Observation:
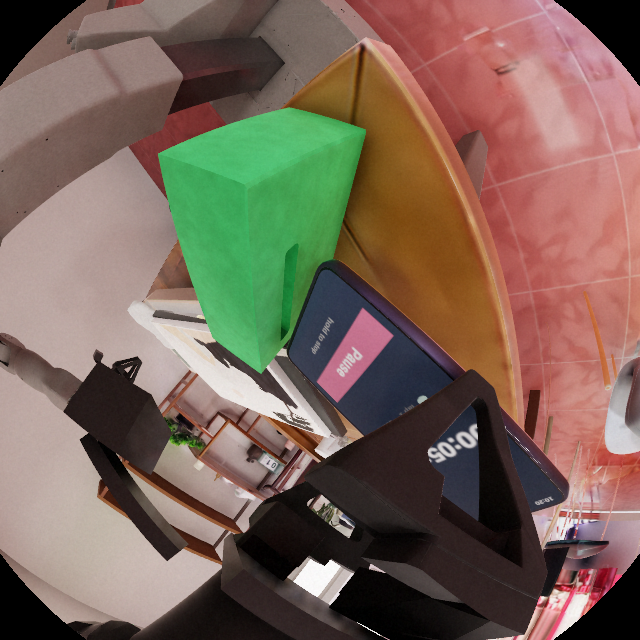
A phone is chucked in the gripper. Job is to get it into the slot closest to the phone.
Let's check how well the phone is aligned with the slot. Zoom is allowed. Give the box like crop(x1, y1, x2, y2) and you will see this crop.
crop(150, 160, 540, 550)
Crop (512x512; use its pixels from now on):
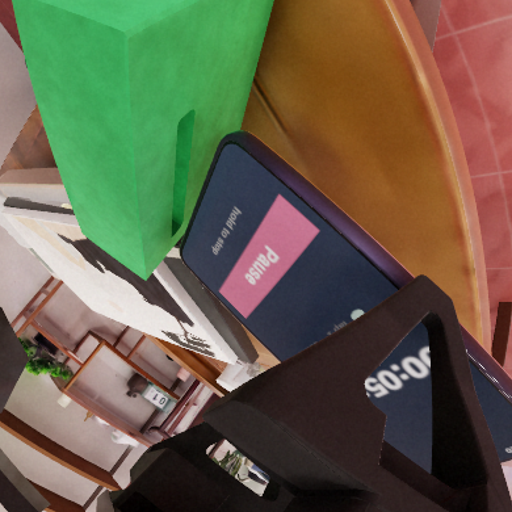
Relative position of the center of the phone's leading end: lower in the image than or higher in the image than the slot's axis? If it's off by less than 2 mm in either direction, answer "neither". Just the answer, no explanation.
neither
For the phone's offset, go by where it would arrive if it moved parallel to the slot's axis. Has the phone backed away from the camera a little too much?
Yes
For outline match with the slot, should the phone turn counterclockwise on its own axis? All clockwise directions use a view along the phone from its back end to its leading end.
yes
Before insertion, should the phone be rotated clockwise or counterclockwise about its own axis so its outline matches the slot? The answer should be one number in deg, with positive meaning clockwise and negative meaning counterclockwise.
-13
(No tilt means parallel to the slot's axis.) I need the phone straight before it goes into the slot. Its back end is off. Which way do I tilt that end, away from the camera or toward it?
Away from the camera.
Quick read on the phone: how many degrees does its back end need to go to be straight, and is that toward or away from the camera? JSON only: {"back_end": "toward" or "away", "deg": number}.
{"back_end": "away", "deg": 8}
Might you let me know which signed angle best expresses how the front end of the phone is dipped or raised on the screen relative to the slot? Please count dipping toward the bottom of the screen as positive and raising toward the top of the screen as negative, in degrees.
-12°
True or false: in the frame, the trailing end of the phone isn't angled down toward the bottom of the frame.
False
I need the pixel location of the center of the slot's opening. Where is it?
(180, 185)
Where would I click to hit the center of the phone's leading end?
(201, 199)
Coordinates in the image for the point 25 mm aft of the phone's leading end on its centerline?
(245, 241)
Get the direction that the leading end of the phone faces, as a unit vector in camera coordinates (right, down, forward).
[-0.69, -0.66, 0.30]
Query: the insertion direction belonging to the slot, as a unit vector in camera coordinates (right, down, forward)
[-0.84, -0.52, 0.18]
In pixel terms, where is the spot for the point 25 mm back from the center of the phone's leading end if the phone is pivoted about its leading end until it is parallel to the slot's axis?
(254, 231)
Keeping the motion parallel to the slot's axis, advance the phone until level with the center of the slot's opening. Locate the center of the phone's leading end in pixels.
(181, 186)
